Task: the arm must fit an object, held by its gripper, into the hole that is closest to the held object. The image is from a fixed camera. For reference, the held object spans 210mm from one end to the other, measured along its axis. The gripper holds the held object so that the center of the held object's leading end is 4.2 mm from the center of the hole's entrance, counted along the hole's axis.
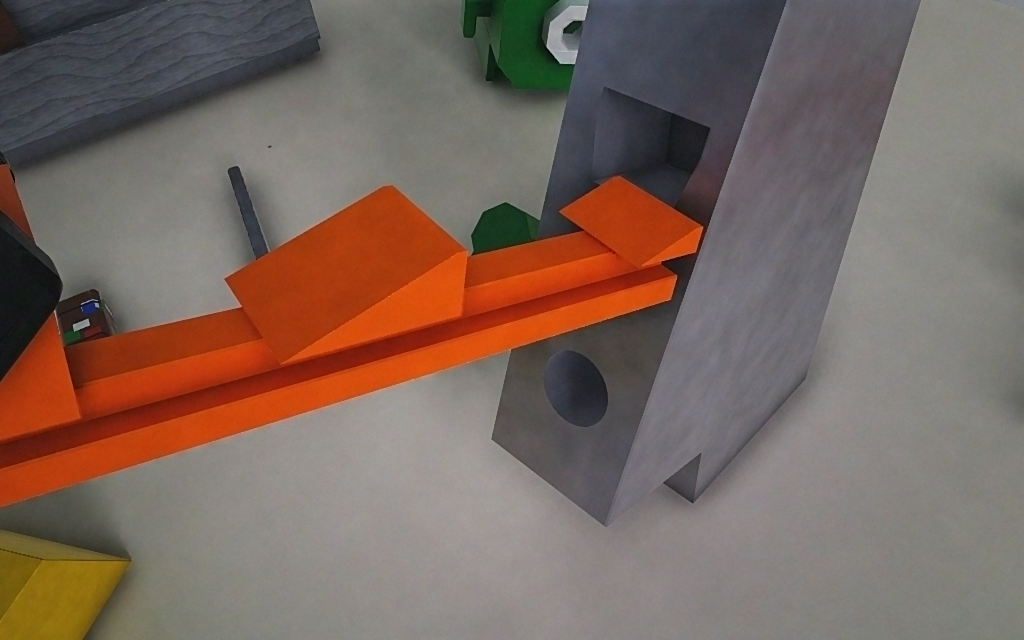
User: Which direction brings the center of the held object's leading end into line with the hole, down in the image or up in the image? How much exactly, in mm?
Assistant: 14.5 mm up
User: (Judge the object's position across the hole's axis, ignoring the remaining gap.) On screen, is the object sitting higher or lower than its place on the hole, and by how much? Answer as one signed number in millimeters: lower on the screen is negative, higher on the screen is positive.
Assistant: -14.5 mm
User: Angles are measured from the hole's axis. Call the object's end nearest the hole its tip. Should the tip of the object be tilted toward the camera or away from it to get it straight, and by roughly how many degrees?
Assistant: Away from the camera, 13°
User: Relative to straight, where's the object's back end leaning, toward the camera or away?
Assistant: It's leaning away from the camera.
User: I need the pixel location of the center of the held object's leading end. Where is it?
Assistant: [649, 240]
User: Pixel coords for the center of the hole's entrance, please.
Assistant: [641, 153]
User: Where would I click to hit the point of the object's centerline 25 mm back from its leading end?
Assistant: [531, 269]
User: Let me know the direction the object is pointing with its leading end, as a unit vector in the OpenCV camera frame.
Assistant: [0.82, -0.23, 0.53]
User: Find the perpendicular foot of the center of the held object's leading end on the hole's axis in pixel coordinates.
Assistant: [627, 156]
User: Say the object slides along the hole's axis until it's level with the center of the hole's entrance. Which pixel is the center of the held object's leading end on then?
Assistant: [662, 235]
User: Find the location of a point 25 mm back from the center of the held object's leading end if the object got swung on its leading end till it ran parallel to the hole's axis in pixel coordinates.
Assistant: [557, 273]
